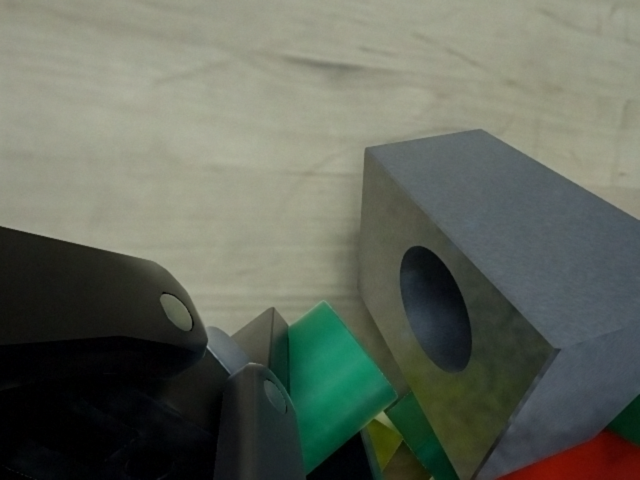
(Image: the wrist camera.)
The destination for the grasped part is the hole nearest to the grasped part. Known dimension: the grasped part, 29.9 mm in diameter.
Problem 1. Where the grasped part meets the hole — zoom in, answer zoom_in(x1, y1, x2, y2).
zoom_in(220, 160, 540, 480)
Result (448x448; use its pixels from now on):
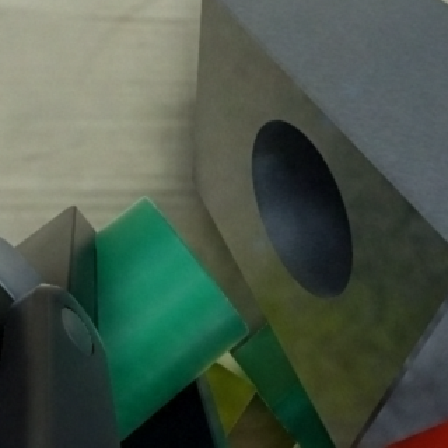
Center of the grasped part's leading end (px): [195, 260]
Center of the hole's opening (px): [294, 207]
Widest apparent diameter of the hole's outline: 187 px
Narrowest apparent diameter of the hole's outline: 83 px
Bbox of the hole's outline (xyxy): [251, 120, 352, 299]
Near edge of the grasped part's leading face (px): [204, 268]
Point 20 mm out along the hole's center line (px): [189, 236]
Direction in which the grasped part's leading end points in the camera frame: [0.79, -0.60, 0.11]
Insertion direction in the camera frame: [0.95, -0.21, 0.22]
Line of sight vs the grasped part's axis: 89 degrees
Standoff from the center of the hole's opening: 18 mm
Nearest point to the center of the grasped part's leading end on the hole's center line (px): [199, 233]

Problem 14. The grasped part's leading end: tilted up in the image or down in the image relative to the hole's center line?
Up

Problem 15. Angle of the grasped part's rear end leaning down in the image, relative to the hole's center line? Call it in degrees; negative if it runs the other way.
+22

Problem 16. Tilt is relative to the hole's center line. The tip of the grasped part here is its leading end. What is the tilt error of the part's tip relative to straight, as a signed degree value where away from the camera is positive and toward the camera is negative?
-12°

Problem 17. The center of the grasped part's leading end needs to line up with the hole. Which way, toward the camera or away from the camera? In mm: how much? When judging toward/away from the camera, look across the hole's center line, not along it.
Toward, 8 mm

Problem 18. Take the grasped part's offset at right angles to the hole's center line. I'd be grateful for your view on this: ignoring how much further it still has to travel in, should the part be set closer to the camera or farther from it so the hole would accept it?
closer
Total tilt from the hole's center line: 25 degrees
